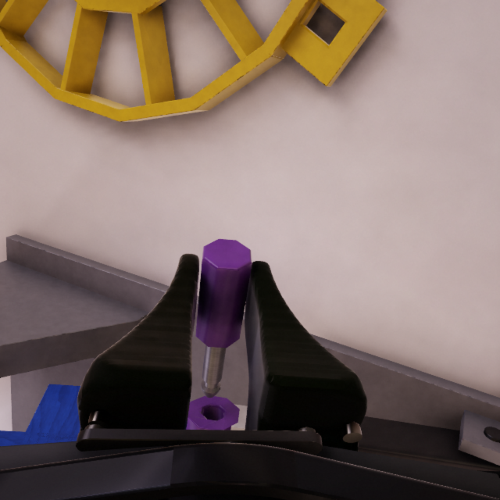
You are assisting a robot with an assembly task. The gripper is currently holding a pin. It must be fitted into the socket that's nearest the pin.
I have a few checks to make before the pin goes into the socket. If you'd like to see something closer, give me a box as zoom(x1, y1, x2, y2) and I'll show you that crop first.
zoom(140, 320, 260, 440)
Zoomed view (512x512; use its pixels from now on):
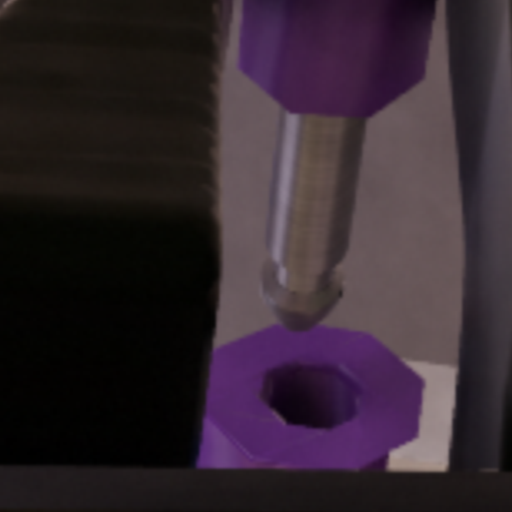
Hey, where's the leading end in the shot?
(297, 315)
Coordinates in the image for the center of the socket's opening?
(313, 394)
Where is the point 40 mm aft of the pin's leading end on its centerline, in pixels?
(333, 31)
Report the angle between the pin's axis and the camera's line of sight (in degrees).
36°
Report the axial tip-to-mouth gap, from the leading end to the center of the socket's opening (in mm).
8.3 mm
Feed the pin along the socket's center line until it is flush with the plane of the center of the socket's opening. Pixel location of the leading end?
(289, 387)
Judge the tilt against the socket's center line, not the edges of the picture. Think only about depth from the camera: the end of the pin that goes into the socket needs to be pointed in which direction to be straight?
Toward the camera
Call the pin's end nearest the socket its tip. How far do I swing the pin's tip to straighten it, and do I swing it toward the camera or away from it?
19°, toward the camera
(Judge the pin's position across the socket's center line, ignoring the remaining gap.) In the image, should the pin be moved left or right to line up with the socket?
Right
